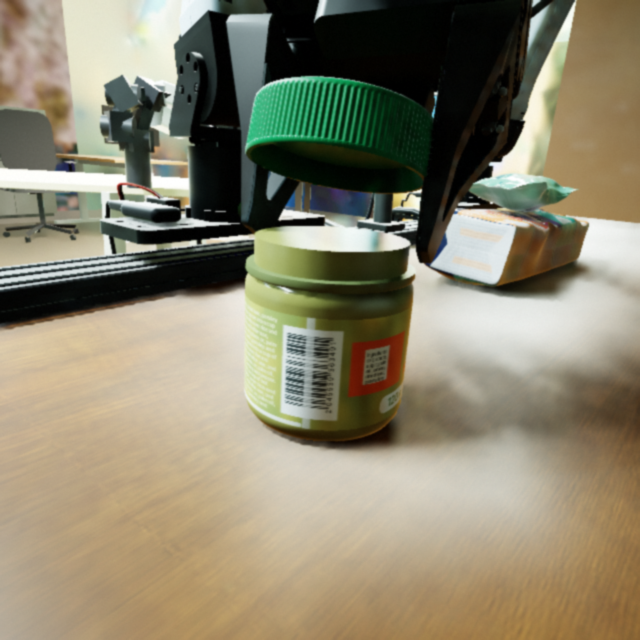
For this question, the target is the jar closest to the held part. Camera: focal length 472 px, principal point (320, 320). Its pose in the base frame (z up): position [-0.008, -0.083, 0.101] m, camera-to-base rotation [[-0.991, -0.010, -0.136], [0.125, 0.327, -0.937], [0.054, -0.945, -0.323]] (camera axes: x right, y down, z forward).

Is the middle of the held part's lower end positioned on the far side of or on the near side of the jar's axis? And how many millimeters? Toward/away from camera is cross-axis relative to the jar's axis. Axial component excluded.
Can't tell exactly from this view: somewhere between 9.0 mm to the near side and 1.0 mm to the far side. I'd look again from closer, or from another side.
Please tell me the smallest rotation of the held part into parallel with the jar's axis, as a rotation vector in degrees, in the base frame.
[-13, 8, 0]
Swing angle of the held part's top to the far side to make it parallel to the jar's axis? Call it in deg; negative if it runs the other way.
-13.8
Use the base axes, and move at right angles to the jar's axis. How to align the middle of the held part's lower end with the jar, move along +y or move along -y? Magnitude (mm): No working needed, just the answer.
-y, 0.4 mm
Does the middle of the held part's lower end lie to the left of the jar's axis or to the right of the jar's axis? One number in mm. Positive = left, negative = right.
0.0
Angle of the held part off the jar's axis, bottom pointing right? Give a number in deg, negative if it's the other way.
-6.1
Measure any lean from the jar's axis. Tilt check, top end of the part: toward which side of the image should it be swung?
Left
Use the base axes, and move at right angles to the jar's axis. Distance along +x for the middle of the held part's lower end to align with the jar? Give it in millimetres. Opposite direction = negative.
-0.1
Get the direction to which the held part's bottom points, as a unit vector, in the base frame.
[0.14, 0.22, -0.97]
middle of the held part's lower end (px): (336, 171)
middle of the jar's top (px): (332, 237)
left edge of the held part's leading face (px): (246, 156)
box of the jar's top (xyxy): [254, 225, 410, 252]
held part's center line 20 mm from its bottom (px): (345, 116)
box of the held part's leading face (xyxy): [245, 141, 428, 194]
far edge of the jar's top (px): (333, 226)
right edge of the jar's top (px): (410, 241)
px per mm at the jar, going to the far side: 0.4
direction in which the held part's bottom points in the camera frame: [-0.17, 0.98, 0.09]
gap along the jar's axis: 24.0 mm
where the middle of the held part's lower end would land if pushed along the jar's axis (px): (332, 237)
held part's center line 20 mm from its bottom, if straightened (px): (340, 112)
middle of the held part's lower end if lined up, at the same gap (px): (336, 171)
